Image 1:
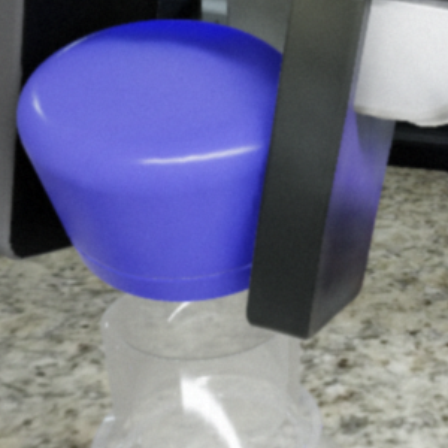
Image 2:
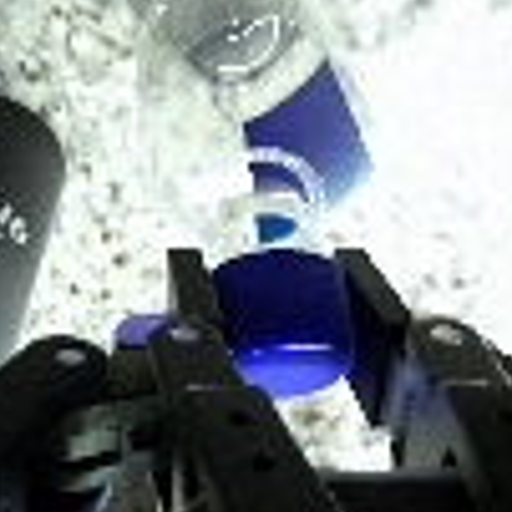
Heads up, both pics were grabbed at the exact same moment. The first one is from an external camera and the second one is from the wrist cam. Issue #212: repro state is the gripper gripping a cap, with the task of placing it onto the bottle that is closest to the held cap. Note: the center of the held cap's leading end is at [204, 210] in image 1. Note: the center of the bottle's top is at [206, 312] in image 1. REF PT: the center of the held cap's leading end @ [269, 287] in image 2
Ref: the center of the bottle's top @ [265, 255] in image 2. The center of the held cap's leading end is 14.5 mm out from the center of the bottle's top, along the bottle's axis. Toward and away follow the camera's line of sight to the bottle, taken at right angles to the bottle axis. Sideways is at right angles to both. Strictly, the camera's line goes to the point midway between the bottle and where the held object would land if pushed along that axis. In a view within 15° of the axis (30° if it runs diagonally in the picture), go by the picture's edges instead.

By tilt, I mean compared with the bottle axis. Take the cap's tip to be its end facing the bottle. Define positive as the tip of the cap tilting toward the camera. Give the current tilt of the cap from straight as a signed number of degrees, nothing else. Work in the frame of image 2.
24.1
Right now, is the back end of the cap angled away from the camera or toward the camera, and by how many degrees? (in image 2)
Away from the camera, 24.1 degrees
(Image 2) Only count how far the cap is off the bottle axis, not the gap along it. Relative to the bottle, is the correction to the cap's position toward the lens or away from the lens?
Away from the lens
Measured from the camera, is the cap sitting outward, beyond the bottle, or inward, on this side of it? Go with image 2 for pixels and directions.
Inward
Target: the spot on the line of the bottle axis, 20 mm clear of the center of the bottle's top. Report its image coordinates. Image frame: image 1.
[197, 174]
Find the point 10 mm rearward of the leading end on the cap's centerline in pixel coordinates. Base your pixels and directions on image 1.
[186, 151]
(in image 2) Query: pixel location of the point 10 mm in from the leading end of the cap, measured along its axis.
[275, 330]
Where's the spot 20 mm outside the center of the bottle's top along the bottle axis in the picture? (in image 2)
[273, 310]
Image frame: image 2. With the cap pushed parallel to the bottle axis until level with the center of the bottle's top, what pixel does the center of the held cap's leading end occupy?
[264, 249]
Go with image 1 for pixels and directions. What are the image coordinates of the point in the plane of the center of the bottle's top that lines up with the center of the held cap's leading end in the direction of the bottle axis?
[210, 306]
